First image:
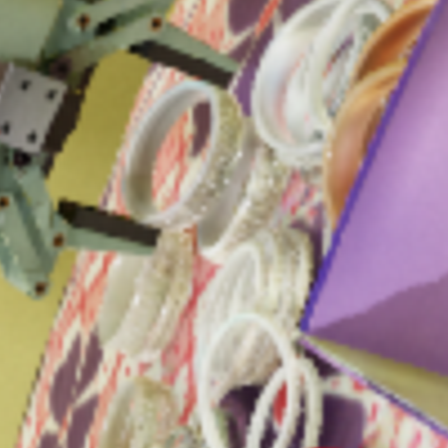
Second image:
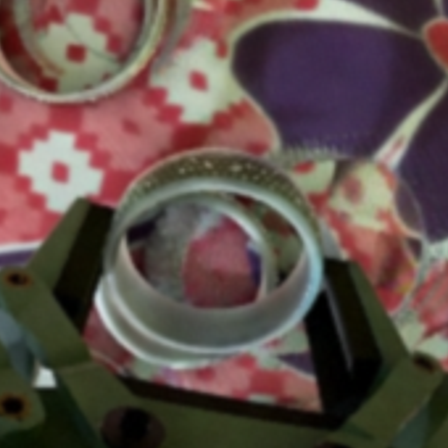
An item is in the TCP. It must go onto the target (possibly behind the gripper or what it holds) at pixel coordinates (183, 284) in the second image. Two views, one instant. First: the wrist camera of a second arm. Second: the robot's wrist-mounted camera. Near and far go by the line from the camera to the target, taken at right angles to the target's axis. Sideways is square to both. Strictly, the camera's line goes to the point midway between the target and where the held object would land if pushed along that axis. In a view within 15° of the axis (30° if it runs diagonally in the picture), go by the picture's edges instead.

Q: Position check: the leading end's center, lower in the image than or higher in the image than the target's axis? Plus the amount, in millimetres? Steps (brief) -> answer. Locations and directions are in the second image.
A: Leading end at [214, 239], target at [183, 284]
Gap along the axis ≈ 14.2 mm
Pushed straight on, it lands at [214, 231]
Its miss has a component of 53.0 px up in the image
Scale that way ≈ 2.86 px/mm
Offset = 53.0 / 2.86 = 18.5 mm
Final answer: 18.5 mm higher
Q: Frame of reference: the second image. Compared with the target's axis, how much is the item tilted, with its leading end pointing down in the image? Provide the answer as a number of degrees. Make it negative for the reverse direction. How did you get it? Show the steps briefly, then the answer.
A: Leading end at [214, 239]
10 mm back along its center line: [213, 258]
If it were straight, that would be at [214, 246]
The difference has a component of 12.7 px down in the image
At about 3.26 px/mm, that's 12.7 / 3.26 = 3.9 mm
Its rear end leans asin(3.9 / 10) = 23° that way, so its leading end points up in the image
Final answer: -23
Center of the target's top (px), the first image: [227, 184]
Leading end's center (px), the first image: [195, 159]
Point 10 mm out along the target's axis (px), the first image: [208, 180]
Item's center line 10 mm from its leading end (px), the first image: [180, 155]
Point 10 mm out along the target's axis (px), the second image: [181, 292]
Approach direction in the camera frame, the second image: [0.02, -0.13, 0.99]
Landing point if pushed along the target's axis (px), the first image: [221, 166]
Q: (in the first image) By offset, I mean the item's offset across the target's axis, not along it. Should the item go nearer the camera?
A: Yes
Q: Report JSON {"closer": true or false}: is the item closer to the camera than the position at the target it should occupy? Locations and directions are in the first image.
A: {"closer": false}
